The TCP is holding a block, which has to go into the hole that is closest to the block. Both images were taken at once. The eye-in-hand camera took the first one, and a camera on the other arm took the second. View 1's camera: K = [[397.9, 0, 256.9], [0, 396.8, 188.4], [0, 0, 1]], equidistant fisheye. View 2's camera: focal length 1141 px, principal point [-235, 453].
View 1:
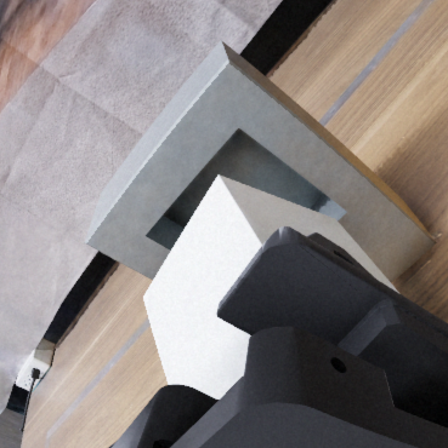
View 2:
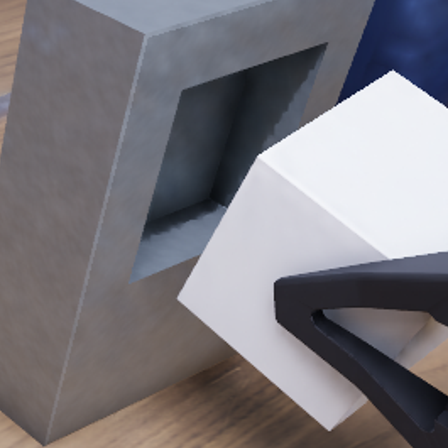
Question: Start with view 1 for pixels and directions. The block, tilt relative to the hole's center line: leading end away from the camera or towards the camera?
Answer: towards
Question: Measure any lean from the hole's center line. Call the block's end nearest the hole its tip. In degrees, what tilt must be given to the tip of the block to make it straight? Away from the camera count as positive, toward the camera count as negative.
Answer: +7°
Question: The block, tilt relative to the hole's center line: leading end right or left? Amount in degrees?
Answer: left, 14°
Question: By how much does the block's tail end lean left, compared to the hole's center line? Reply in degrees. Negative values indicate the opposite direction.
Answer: -14
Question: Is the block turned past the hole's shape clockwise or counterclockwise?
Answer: counterclockwise
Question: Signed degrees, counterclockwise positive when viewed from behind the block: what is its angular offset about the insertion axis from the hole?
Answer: +8
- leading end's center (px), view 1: [242, 257]
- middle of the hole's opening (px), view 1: [248, 224]
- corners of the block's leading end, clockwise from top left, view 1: [218, 173], [335, 218], [259, 313], [142, 297]
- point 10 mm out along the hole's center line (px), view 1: [250, 237]
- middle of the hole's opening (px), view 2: [225, 166]
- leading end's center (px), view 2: [279, 189]
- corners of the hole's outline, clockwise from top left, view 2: [181, 90], [328, 41], [261, 228], [128, 284]
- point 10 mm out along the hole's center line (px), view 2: [249, 179]
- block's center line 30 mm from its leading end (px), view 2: [354, 248]
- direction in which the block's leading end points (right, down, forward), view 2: [-0.60, -0.70, 0.38]
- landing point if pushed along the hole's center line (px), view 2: [221, 158]
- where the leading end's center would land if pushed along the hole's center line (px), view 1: [236, 225]
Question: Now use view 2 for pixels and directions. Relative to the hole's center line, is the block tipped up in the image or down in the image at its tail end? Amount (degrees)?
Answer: down, 9°
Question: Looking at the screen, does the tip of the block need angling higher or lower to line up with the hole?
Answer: Lower
